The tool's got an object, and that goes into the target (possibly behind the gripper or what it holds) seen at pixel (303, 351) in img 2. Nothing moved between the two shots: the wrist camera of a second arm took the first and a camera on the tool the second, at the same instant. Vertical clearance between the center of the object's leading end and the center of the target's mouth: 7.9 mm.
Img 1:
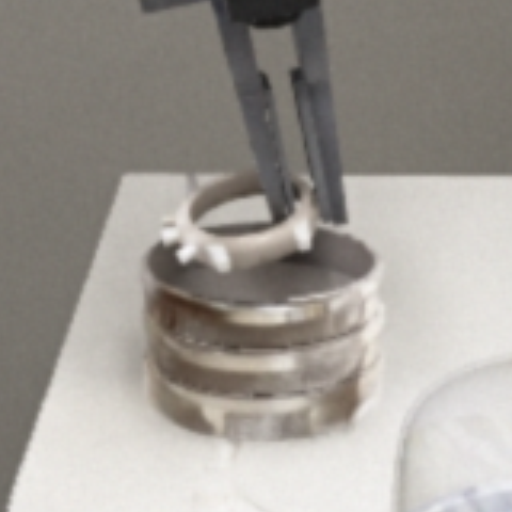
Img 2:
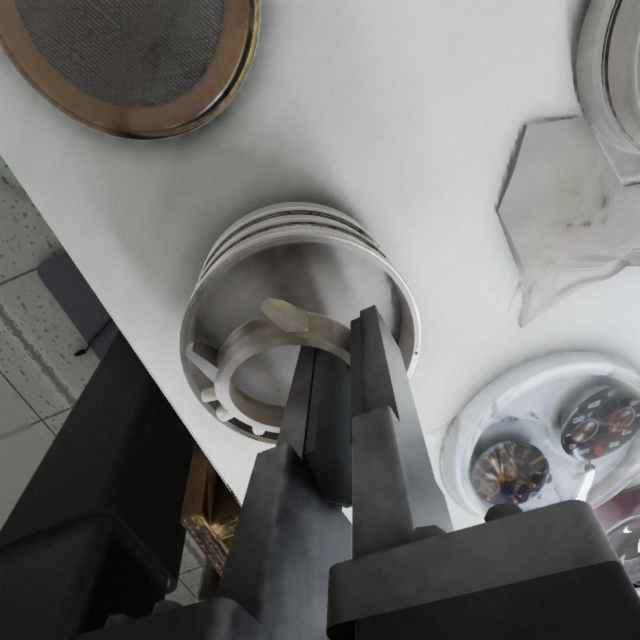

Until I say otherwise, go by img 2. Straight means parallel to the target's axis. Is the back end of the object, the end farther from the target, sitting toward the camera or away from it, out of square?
Away from it
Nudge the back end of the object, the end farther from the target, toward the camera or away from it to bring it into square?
Toward the camera
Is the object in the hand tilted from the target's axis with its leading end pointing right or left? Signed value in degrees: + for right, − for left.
4
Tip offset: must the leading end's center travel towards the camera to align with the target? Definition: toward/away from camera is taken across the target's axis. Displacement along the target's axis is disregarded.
No
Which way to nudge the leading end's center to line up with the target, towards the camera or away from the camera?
Away
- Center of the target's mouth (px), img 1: [260, 260]
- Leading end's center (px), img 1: [250, 231]
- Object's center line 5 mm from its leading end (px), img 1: [247, 216]
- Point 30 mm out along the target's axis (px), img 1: [260, 158]
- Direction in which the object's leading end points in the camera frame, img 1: [0.17, 0.84, 0.52]
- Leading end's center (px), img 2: [292, 364]
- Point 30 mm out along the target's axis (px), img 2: [314, 417]
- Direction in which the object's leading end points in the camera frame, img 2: [-0.06, -0.67, 0.74]
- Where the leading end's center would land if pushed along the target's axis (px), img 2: [291, 349]
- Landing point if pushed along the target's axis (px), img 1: [250, 257]
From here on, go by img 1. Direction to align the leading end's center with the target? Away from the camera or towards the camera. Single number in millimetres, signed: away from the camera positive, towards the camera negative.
-2.3
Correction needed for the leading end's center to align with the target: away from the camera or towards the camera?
Towards
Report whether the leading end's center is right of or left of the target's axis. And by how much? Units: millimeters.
Left, 2.9 mm
